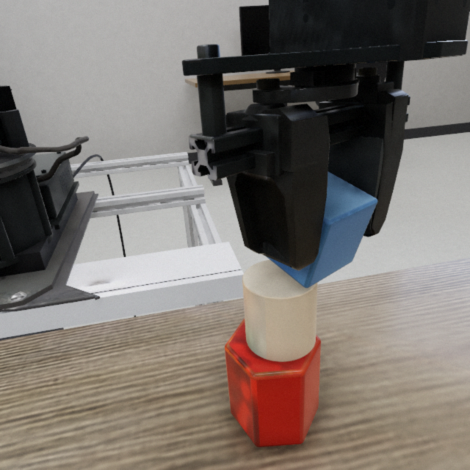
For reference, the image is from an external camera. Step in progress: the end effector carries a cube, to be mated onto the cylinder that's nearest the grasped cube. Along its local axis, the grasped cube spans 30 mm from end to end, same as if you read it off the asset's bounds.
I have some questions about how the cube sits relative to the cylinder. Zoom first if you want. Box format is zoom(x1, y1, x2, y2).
zoom(190, 170, 420, 400)
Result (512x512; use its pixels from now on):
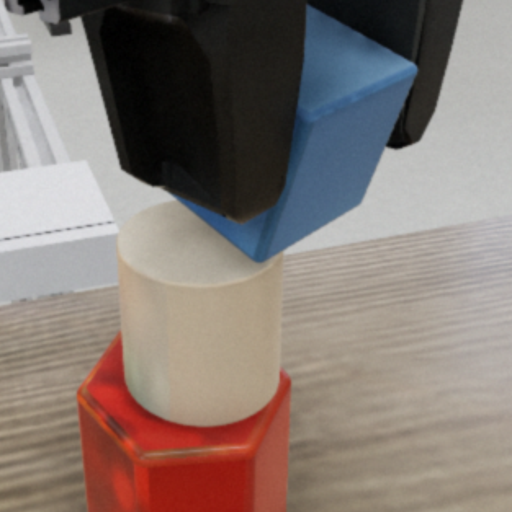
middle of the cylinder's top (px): (199, 236)
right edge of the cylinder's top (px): (284, 237)
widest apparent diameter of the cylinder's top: 169 px
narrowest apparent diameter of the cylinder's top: 87 px
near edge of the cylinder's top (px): (196, 284)
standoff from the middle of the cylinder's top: 4.3 mm
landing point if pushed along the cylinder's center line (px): (251, 209)
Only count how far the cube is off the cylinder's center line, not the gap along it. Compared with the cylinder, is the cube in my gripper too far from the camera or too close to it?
It's too far from the camera.
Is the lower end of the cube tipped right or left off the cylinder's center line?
left
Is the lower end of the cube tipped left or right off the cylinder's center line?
left
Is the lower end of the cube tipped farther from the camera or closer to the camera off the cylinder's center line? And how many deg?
10.8° farther
